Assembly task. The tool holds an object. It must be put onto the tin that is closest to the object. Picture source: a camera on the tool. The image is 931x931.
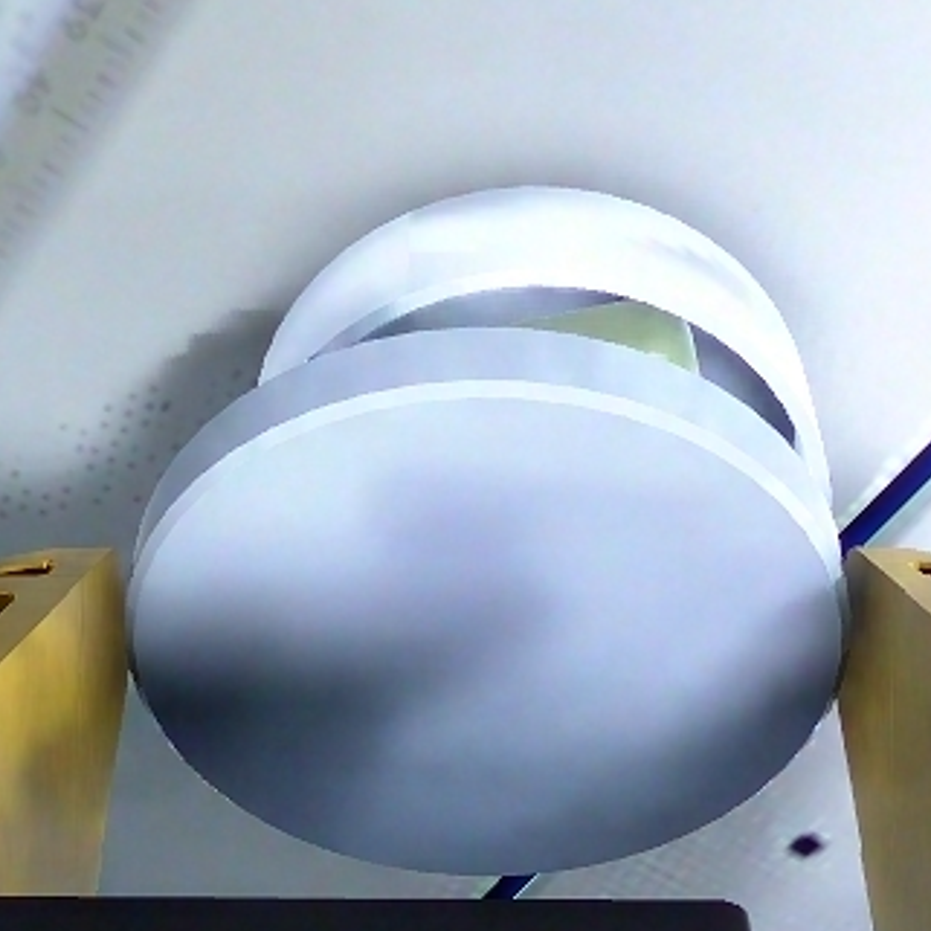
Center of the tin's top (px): (535, 536)
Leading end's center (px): (488, 605)
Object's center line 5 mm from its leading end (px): (488, 643)
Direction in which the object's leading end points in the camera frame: [0.00, -0.73, 0.69]
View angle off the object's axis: 46 degrees
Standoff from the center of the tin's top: 25 mm
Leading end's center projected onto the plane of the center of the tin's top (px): (486, 466)
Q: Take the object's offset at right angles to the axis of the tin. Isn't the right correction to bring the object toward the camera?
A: No
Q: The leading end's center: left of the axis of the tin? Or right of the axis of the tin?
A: Left
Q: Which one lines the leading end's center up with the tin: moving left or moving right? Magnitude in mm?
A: 5 mm right
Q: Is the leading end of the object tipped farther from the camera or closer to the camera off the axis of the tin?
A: Closer
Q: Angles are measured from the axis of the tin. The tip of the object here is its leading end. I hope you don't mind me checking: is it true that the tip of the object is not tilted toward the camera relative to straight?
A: No
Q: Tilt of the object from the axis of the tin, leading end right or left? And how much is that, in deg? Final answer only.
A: 1 degree right
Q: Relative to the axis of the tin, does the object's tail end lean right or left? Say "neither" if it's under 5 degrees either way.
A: neither
